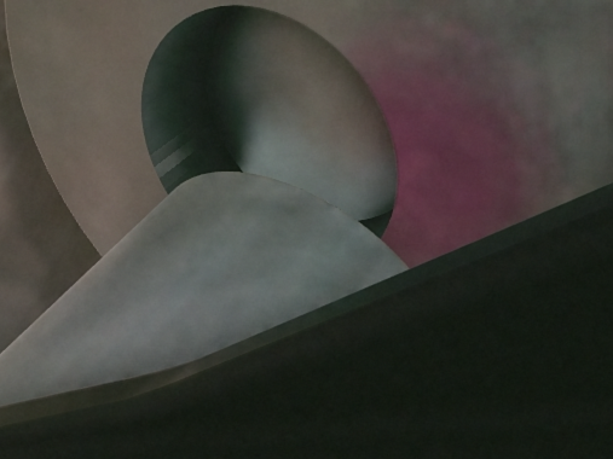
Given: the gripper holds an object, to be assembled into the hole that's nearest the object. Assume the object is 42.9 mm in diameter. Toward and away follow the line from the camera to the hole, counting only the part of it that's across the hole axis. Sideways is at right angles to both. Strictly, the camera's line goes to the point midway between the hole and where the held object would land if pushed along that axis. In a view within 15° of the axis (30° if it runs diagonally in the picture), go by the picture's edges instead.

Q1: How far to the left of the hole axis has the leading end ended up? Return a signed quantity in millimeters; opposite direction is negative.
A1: -18.2
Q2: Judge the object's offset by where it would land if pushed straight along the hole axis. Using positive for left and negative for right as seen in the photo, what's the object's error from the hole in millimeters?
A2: -18.2 mm
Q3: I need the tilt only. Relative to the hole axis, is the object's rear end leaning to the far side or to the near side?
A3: far side
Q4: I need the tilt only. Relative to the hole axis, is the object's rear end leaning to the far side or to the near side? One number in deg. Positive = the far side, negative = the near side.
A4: 8
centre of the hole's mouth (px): [257, 157]
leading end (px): [295, 307]
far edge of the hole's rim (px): [198, 231]
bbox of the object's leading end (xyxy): [163, 165, 458, 420]
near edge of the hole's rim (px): [341, 52]
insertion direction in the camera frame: [0.54, -0.57, 0.62]
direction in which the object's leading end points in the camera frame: [0.57, -0.65, 0.50]
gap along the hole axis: 18.6 mm
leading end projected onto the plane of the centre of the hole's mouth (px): [355, 232]
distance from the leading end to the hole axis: 18.4 mm
